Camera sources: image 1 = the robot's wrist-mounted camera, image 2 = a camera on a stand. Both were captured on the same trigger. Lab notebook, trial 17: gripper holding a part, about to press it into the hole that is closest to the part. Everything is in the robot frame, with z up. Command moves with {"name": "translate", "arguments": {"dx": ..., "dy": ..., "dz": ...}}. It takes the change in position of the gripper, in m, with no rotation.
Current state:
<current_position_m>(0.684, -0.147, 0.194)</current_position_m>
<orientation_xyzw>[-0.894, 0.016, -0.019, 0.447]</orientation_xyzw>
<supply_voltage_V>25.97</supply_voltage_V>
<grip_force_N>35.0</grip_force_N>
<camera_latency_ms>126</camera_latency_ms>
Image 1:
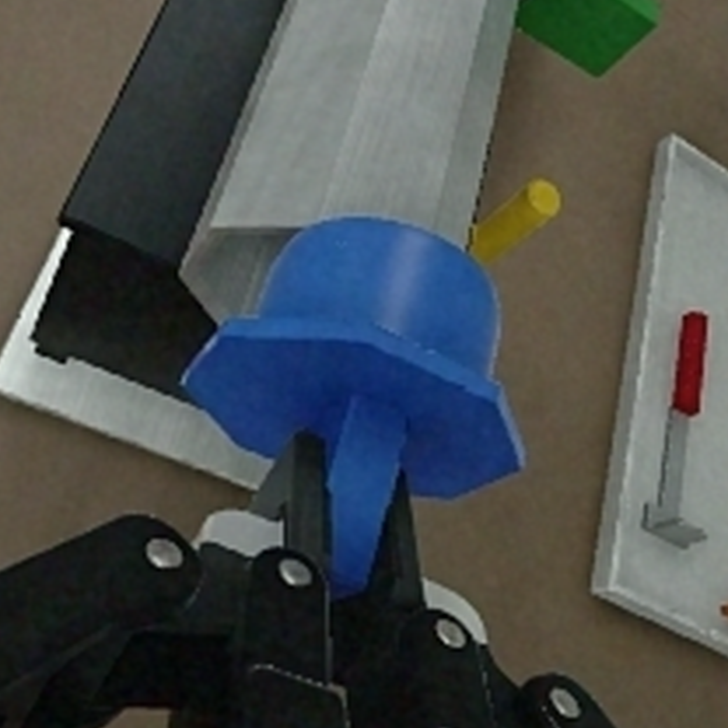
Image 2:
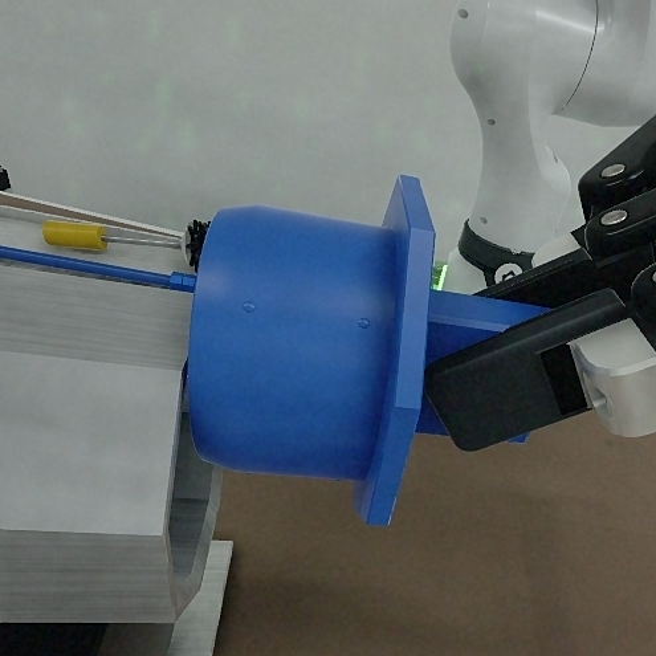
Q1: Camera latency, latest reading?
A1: 126 ms
